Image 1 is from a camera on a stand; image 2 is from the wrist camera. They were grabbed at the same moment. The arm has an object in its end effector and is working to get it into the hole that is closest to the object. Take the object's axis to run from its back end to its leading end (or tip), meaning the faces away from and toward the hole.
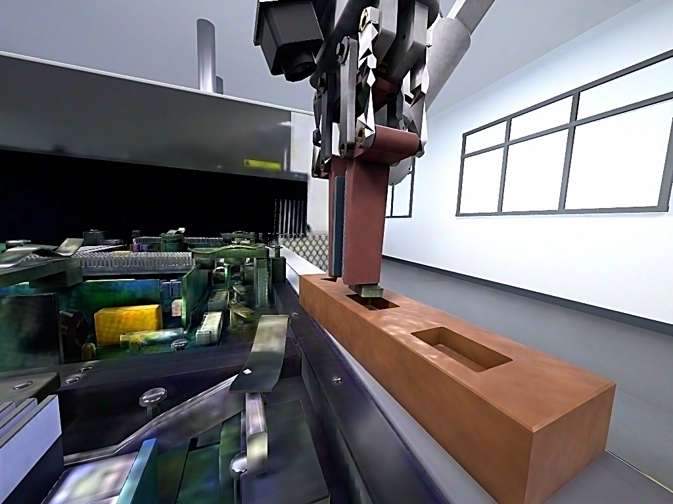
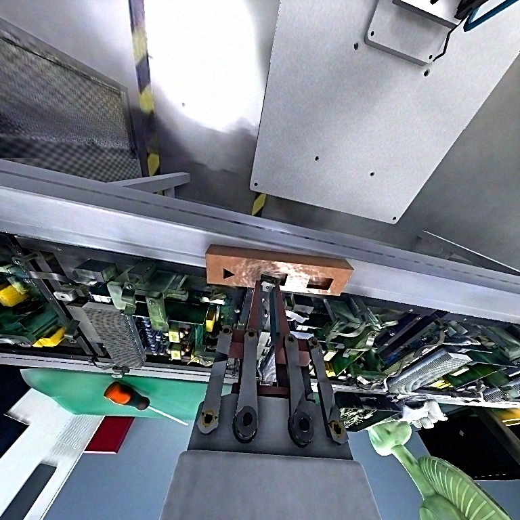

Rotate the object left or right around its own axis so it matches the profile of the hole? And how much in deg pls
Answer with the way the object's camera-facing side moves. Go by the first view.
right, 9°

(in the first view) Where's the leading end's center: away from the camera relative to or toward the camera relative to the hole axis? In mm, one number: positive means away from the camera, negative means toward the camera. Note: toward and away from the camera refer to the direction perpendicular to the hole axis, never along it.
5.0

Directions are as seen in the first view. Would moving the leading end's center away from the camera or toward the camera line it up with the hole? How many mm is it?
toward, 5.0 mm

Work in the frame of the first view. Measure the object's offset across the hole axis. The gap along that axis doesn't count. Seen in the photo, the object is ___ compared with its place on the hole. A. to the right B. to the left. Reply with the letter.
B

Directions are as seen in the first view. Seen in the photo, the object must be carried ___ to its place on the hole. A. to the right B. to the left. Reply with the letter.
A

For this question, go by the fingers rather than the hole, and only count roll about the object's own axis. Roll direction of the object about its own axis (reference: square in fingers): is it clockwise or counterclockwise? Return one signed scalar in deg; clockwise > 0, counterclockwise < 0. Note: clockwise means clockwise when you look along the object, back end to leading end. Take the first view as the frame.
6

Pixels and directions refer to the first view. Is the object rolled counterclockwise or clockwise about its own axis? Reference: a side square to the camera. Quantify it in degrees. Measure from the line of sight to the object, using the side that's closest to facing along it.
counterclockwise, 24°

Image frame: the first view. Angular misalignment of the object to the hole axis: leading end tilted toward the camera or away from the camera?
toward

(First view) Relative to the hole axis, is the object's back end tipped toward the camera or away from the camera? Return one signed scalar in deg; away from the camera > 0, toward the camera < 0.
3
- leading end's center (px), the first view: [364, 292]
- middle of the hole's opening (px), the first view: [371, 300]
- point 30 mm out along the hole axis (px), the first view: [373, 248]
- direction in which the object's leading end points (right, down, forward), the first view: [-0.08, 0.99, 0.06]
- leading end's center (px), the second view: [269, 280]
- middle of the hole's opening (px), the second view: [274, 278]
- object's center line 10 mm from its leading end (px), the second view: [269, 285]
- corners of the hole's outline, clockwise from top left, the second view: [263, 271], [288, 274], [284, 285], [261, 283]
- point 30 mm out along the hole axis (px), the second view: [276, 297]
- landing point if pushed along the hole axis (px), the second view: [269, 278]
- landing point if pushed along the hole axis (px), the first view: [364, 297]
